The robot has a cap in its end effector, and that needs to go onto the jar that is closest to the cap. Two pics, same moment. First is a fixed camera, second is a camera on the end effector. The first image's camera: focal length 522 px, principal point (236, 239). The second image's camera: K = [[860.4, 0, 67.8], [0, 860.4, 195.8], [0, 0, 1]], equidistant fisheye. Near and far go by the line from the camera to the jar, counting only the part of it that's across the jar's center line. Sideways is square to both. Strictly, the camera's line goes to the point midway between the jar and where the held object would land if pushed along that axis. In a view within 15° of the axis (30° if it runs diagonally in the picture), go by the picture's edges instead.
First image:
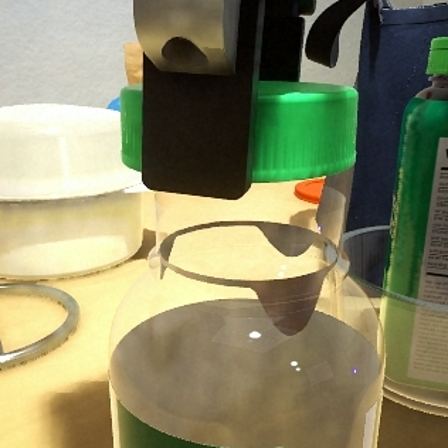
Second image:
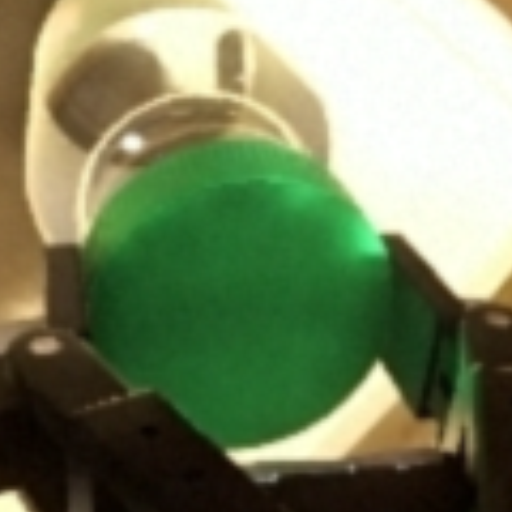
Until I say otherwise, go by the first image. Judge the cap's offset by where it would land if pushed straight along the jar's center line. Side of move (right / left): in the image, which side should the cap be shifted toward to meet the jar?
Right
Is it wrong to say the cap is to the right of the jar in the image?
Yes
